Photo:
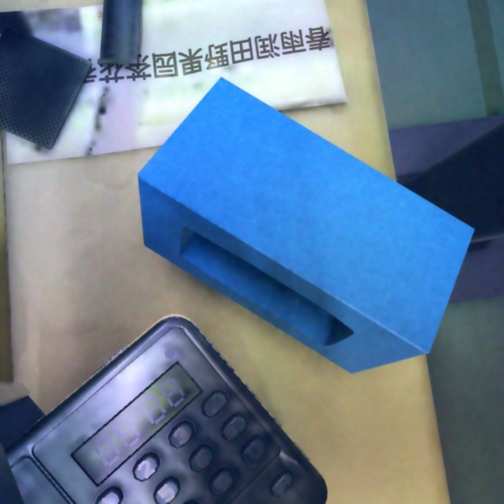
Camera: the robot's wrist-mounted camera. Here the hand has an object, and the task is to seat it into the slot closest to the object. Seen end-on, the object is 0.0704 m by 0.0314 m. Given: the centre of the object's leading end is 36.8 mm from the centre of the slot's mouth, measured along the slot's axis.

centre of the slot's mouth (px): (260, 290)
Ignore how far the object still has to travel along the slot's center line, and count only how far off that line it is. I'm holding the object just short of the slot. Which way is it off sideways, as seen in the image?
Right.
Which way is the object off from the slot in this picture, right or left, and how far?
Right, 14.4 mm
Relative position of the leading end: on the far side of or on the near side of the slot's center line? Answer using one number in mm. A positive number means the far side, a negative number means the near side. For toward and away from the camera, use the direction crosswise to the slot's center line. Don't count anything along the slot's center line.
-18.1
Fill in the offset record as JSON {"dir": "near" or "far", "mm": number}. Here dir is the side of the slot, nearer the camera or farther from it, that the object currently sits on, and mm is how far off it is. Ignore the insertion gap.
{"dir": "near", "mm": 18.1}
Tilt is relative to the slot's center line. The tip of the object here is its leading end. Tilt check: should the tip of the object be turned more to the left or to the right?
left
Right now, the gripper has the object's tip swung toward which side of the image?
Right
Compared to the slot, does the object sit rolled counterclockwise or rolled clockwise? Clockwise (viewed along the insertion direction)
clockwise
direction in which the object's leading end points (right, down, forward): [0.75, -0.63, 0.22]
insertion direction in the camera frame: [0.49, -0.77, 0.41]
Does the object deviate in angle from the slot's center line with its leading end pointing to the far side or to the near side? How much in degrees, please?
near side, 9 degrees
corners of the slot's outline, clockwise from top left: (182, 221), (360, 331), (326, 347), (178, 256)
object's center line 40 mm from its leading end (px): (147, 490)
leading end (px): (252, 391)
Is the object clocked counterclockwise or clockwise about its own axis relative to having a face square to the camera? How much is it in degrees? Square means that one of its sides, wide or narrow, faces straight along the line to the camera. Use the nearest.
clockwise, 14 degrees
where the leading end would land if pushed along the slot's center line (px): (305, 293)
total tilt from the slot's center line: 20 degrees
